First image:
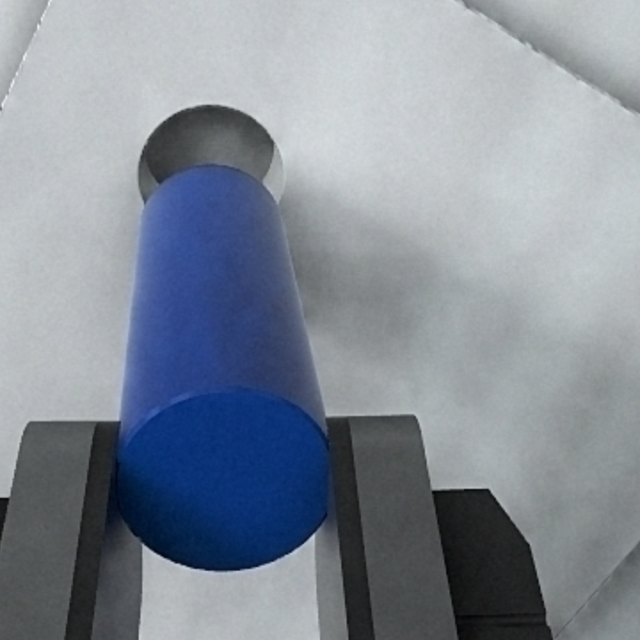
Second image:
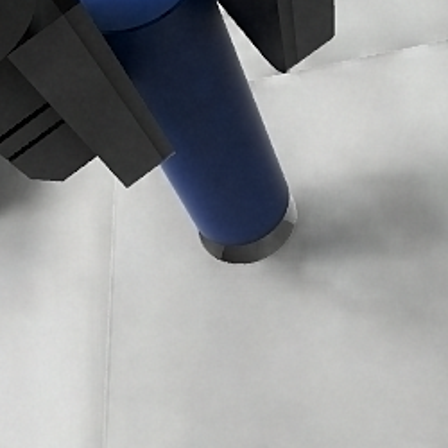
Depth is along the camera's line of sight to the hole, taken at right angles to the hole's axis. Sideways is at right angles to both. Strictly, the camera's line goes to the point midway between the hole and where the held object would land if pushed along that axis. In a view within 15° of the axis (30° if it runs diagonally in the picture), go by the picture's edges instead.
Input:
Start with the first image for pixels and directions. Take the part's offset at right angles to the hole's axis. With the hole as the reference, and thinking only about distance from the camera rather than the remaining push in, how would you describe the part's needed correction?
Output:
Closer to the camera

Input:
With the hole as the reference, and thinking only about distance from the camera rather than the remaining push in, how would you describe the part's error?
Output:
Further from the camera than the target
